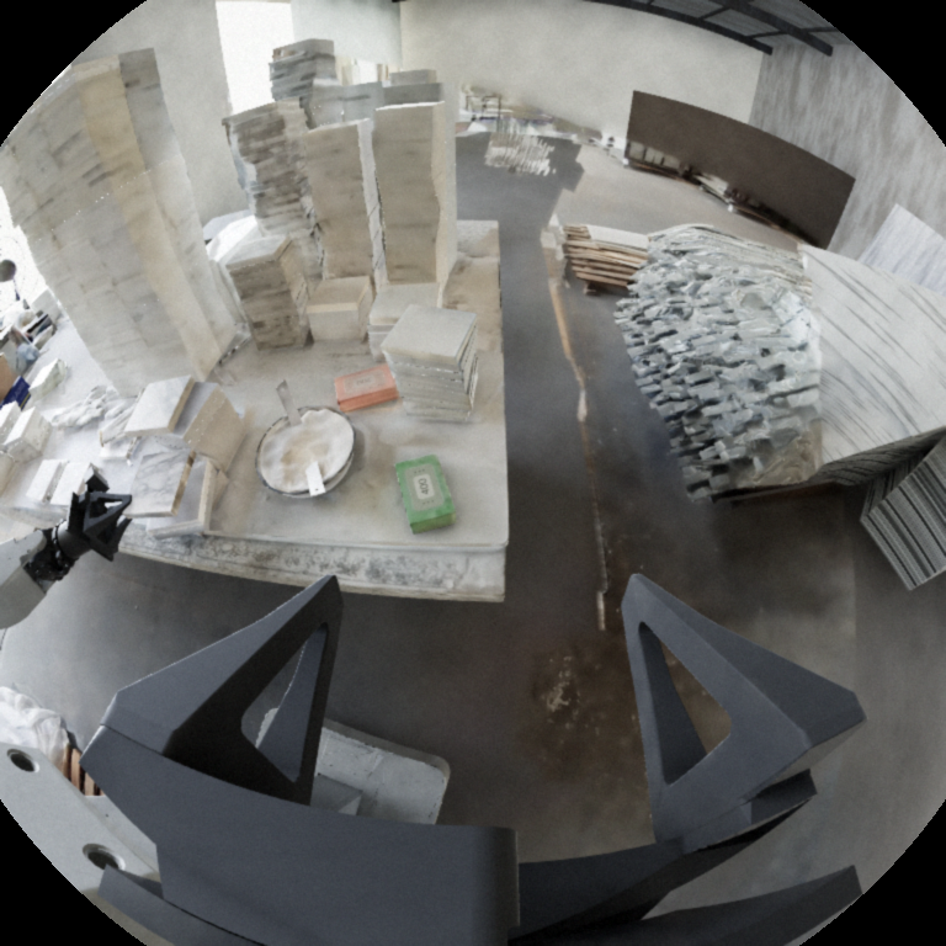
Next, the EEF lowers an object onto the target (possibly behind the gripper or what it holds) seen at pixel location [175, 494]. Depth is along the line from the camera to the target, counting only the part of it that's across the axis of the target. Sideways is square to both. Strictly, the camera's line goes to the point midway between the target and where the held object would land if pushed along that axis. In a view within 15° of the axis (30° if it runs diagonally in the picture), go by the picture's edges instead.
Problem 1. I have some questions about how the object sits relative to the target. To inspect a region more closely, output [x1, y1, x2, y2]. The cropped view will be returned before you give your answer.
[110, 440, 240, 570]
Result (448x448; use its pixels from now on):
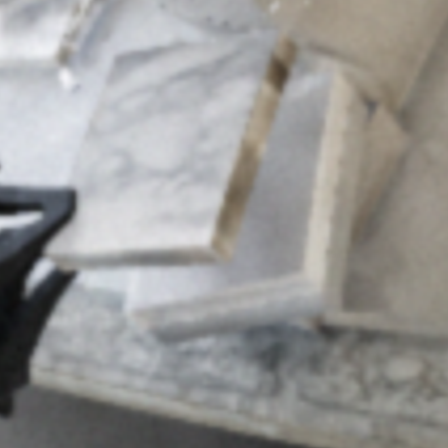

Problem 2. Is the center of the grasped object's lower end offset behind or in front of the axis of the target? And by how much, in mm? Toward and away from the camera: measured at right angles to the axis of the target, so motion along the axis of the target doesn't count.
Hard to tell from this view: somewhere between 4.0 mm in front and 9.0 mm behind. I'd look again from closer, or from another side.

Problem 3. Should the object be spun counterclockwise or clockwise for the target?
Counterclockwise

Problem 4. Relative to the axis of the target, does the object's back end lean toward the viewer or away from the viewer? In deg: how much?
1 degree away

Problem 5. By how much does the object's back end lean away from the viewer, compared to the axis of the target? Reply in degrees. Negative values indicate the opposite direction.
1

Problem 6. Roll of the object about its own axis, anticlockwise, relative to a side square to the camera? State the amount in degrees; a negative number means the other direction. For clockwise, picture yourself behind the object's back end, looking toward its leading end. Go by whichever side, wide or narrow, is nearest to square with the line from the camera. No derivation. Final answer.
32

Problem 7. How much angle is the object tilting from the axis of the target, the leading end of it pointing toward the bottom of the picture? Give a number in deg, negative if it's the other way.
0

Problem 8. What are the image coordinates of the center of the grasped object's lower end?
(176, 160)

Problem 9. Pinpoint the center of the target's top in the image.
(226, 189)

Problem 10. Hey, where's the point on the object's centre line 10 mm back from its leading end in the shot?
(162, 146)

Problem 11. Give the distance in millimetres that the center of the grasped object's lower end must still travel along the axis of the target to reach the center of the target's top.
26.8 mm

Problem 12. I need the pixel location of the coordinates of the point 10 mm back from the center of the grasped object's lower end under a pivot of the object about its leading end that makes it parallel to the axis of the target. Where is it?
(163, 146)

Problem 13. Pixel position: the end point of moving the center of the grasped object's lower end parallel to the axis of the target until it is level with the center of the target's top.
(211, 194)
